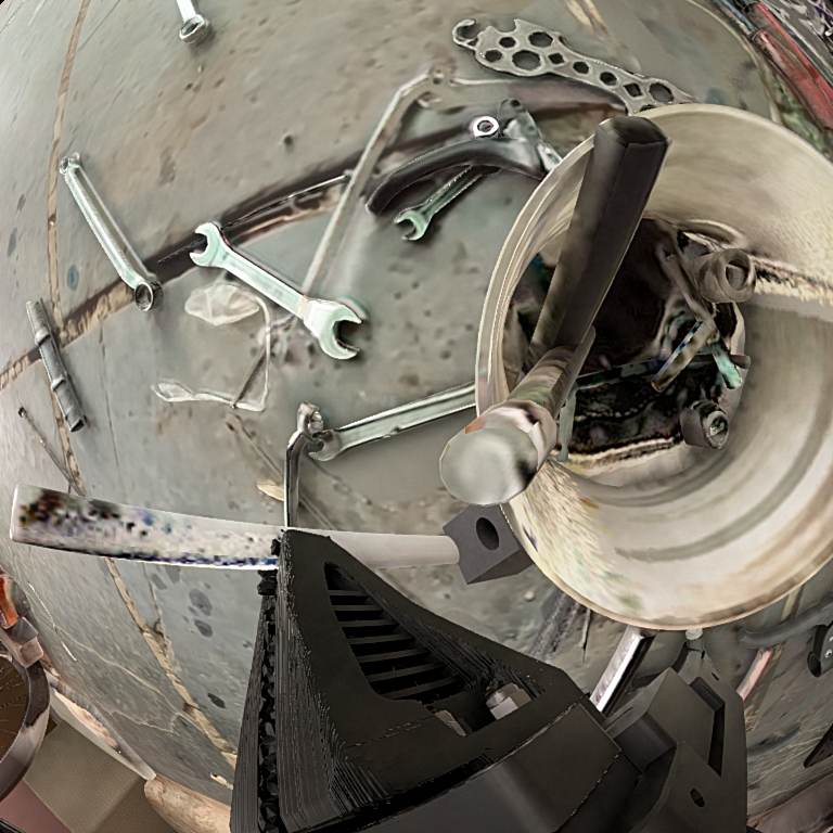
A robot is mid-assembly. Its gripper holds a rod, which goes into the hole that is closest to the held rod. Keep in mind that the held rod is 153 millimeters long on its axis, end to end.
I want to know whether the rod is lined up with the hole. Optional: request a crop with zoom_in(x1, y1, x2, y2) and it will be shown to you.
zoom_in(330, 410, 550, 630)
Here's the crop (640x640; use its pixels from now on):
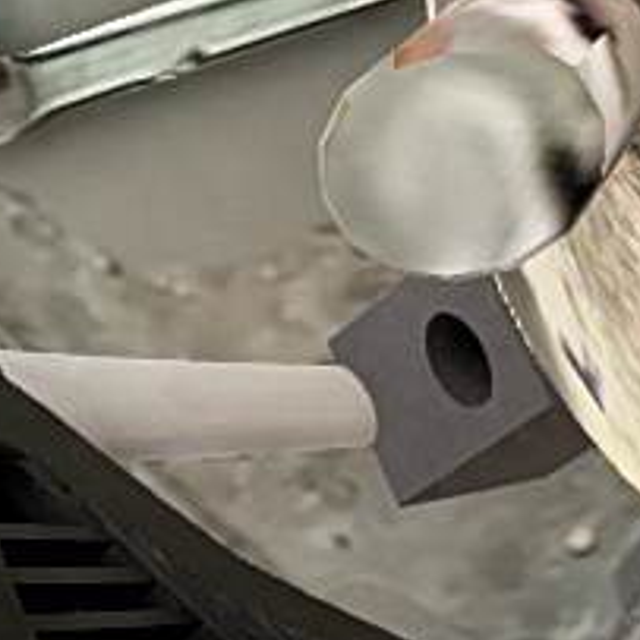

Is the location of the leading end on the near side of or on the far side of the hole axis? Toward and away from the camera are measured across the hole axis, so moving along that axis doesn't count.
far side

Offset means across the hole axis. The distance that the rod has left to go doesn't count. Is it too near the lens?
No

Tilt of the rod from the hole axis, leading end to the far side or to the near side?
far side

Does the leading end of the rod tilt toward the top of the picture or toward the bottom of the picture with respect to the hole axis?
down

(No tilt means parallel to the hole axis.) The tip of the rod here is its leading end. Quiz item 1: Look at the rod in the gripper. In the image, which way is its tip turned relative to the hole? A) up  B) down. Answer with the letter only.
B
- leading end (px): (354, 405)
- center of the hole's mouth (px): (458, 360)
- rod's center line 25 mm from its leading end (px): (250, 407)
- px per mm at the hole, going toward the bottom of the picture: 6.3
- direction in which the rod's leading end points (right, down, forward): [0.60, 0.25, 0.76]
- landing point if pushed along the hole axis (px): (440, 397)
